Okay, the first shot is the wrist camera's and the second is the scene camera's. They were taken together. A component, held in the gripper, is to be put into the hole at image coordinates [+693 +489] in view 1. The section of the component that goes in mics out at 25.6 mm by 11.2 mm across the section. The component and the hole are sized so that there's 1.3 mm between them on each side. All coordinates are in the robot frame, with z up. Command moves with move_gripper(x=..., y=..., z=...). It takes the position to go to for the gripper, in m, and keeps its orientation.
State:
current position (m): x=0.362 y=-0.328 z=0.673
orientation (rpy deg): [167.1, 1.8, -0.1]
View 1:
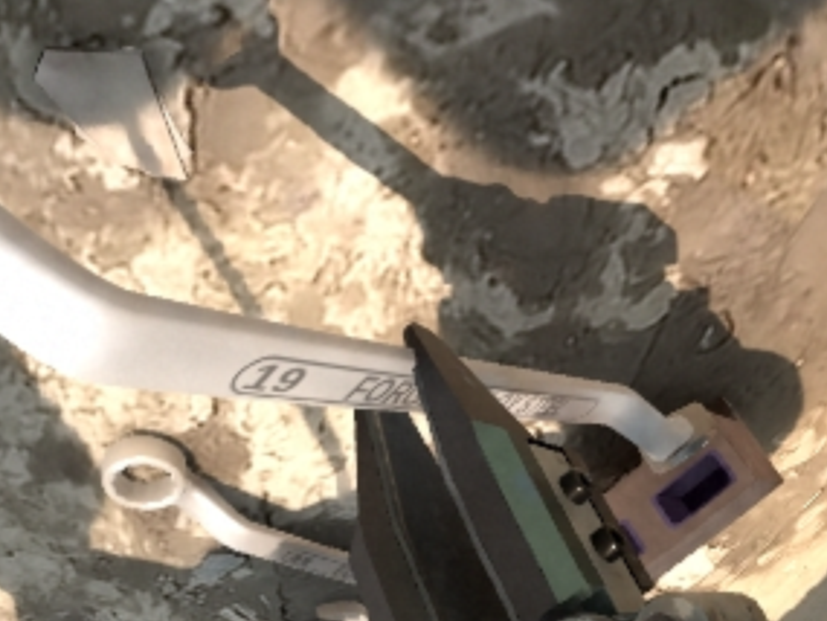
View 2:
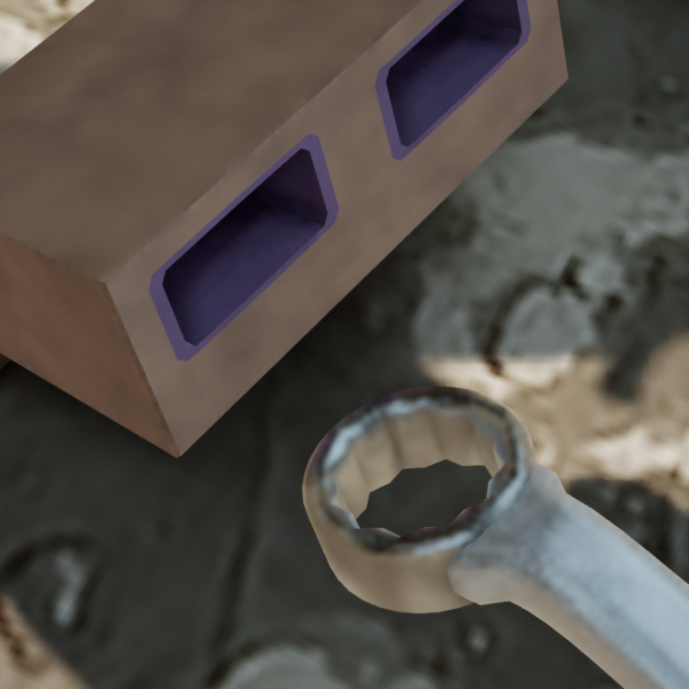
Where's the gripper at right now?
x=0.362 y=-0.328 z=0.673
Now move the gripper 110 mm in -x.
move_gripper(x=0.252, y=-0.328, z=0.673)
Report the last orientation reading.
[167.1, 1.8, -0.1]
